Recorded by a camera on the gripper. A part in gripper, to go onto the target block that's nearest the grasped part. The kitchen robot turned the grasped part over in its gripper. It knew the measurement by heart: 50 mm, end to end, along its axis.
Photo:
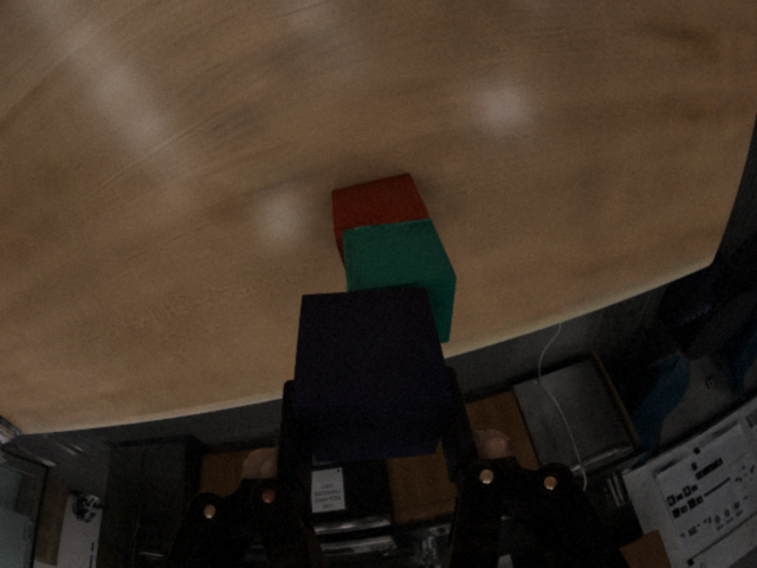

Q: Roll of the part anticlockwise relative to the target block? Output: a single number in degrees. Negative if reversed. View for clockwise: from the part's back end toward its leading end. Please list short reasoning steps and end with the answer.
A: Across its leading end, its midline runs from (310, 334) to (422, 327)
Matched to the target block, that would run from (311, 336) to (423, 325)
So it's rolled about 3° clockwise
So: -3
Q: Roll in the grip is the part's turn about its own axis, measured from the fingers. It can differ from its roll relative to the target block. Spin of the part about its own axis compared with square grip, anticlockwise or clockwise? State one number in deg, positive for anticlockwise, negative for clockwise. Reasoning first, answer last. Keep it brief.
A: Across its leading end, its midline runs from (310, 334) to (422, 327)
Square in the fingers, that would run from (311, 336) to (423, 326)
So it's rolled about 2° clockwise
So: -2
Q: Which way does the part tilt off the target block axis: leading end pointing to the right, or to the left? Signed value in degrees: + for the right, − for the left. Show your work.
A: Leading end at (366, 331)
50 mm back along its center line: (374, 436)
If it were straight, that would be at (382, 435)
The difference has a component of 8.0 px to the left
At about 2.8 px/mm, that's 8.0 / 2.8 = 2.9 mm
Its back end leans asin(2.9 / 50) = 3° that way, so its leading end points to the right
So: 3
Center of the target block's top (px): (403, 320)
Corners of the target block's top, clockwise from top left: (346, 291), (457, 276), (449, 343), (358, 356)
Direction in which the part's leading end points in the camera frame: [-0.07, -0.67, 0.74]
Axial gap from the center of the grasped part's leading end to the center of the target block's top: 4.0 mm
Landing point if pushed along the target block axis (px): (366, 324)
